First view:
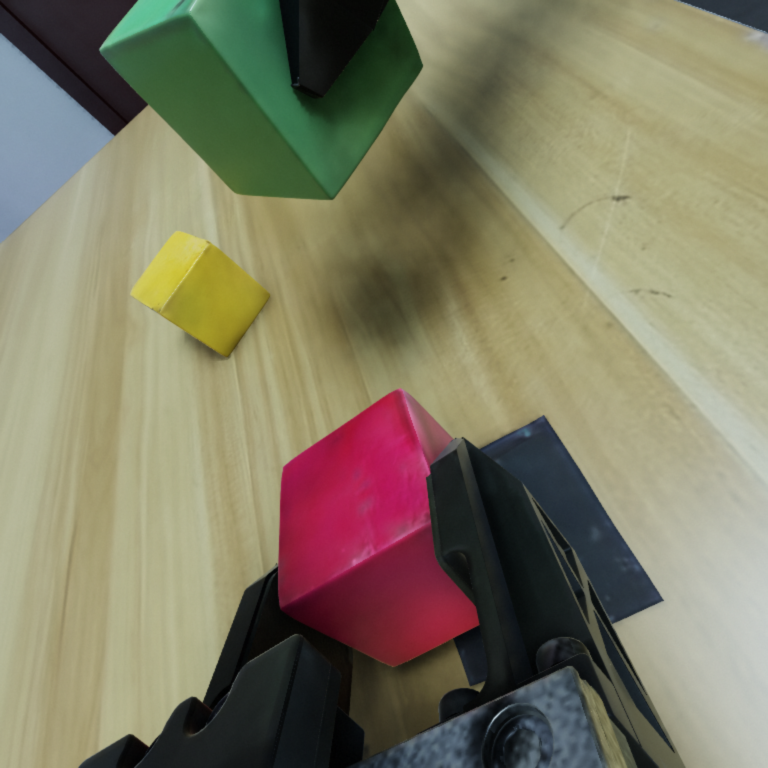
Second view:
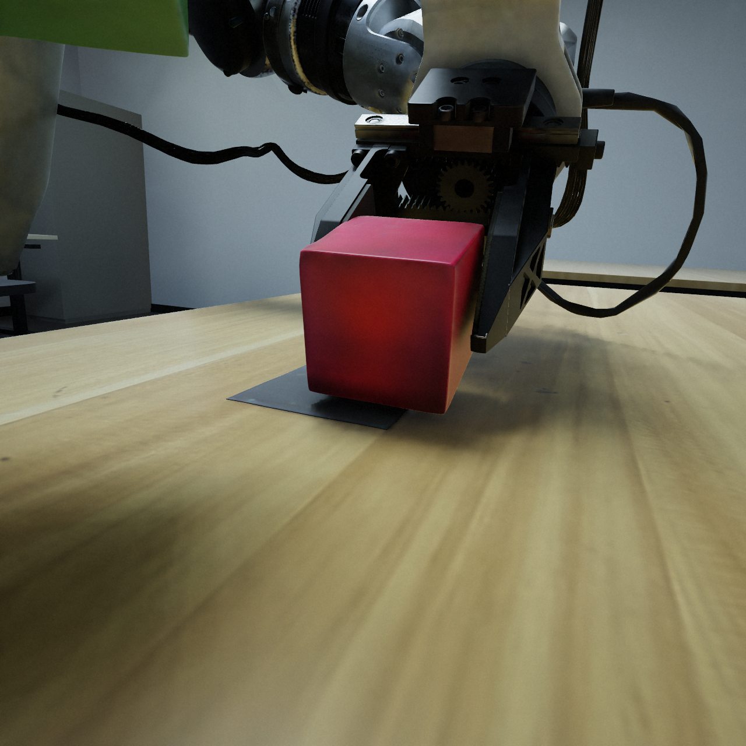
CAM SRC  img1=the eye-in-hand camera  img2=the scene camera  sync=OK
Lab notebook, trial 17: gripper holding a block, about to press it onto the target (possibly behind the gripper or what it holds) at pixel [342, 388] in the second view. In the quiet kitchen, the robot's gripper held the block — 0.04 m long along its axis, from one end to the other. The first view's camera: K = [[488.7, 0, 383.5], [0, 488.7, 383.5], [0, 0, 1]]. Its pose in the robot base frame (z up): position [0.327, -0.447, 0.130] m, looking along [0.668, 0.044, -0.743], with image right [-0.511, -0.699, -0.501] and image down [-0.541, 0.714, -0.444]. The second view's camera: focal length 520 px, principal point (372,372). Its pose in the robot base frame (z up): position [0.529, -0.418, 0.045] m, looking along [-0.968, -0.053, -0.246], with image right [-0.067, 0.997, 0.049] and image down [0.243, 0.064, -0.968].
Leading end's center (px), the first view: (443,560)
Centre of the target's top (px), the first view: (509,537)
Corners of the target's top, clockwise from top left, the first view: (400,491), (542,410), (666,602), (469,688)
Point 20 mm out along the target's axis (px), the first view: (482,519)
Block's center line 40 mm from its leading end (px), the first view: (346,484)
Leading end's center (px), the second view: (396,370)
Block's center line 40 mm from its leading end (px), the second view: (396,234)
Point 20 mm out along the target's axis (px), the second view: (345,325)
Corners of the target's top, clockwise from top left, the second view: (221,399), (312,361), (441,379), (389,429)
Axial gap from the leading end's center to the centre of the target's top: 8.2 mm
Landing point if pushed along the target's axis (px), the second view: (394,396)
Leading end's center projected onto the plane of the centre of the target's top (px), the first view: (455,565)

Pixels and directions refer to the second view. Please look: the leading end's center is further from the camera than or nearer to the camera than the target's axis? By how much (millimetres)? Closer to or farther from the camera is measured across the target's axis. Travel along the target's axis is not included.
Nearer, 5.7 mm

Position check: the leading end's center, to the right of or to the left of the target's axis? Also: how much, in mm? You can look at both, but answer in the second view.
Right, 15.8 mm

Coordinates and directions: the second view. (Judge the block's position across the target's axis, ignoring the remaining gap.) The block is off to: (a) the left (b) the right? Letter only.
b

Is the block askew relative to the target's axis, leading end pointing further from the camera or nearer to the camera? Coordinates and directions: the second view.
Further

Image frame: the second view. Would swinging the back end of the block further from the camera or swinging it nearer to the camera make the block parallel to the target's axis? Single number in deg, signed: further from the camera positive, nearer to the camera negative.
15

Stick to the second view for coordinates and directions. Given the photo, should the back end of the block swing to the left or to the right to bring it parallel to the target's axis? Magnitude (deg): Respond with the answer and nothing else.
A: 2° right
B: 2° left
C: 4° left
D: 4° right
D

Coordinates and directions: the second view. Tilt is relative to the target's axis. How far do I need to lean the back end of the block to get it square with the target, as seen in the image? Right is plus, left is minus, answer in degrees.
4°

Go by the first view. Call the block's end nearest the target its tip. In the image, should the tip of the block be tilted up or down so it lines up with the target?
up
